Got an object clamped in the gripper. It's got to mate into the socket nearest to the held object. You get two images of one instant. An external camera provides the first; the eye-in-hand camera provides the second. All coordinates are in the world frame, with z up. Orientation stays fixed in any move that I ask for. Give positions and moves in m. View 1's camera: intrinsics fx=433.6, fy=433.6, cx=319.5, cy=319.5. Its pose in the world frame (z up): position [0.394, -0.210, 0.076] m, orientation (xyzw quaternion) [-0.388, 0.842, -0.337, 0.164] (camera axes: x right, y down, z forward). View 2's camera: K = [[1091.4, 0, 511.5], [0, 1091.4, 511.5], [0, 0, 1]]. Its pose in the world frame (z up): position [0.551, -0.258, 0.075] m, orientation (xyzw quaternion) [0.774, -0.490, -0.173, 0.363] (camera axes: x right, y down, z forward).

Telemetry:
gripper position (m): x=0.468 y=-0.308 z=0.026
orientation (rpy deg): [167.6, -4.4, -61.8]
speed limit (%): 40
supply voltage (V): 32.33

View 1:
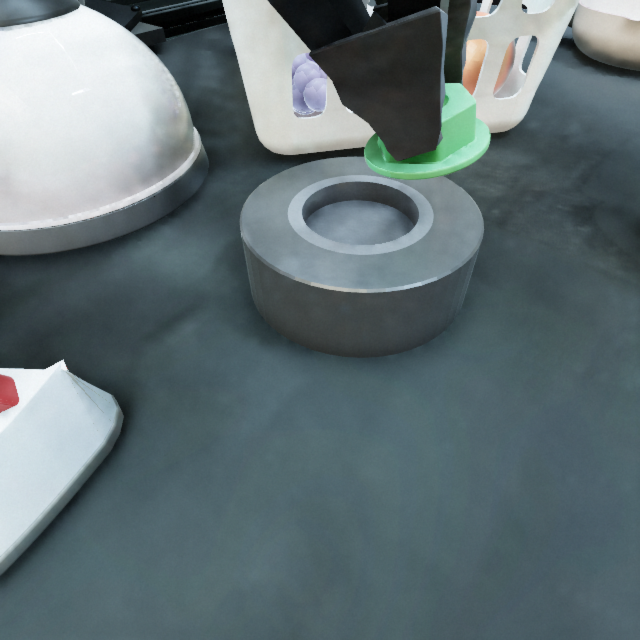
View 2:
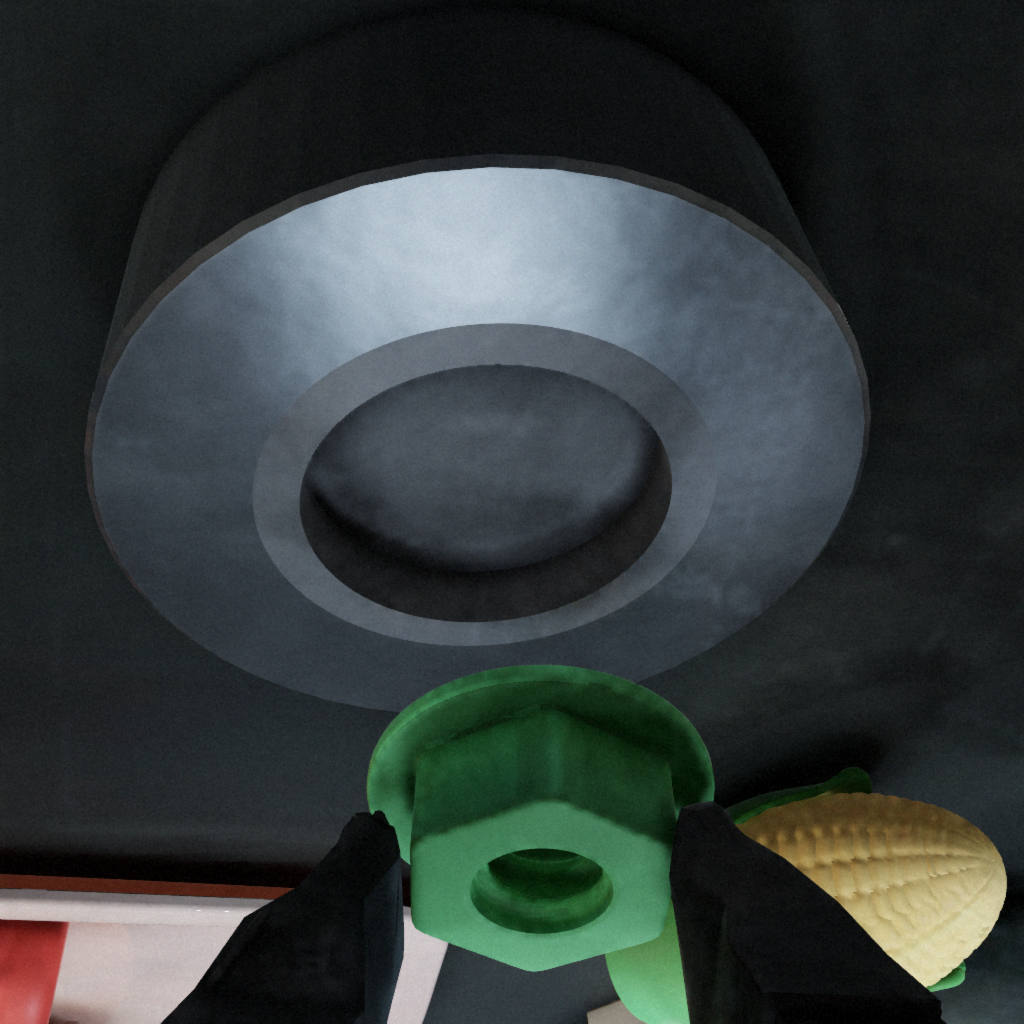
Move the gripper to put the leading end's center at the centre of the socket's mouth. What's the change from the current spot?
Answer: x=0.014 y=0.011 z=-0.022
